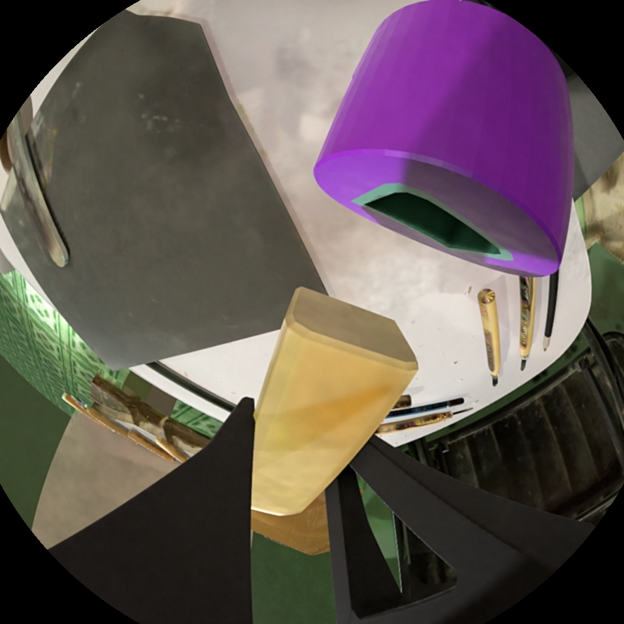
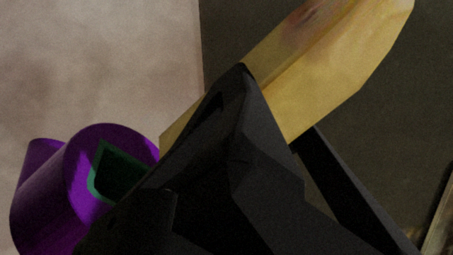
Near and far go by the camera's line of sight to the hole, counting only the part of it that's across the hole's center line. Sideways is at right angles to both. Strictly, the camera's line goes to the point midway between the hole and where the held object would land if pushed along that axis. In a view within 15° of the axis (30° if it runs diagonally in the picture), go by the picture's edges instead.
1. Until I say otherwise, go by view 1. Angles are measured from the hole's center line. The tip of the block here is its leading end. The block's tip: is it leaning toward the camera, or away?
toward
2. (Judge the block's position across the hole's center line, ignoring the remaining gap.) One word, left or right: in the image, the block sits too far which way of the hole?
left
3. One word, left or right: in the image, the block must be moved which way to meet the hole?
right
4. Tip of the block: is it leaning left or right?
Right.
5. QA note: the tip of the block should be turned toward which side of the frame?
Left
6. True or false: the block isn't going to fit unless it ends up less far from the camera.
False
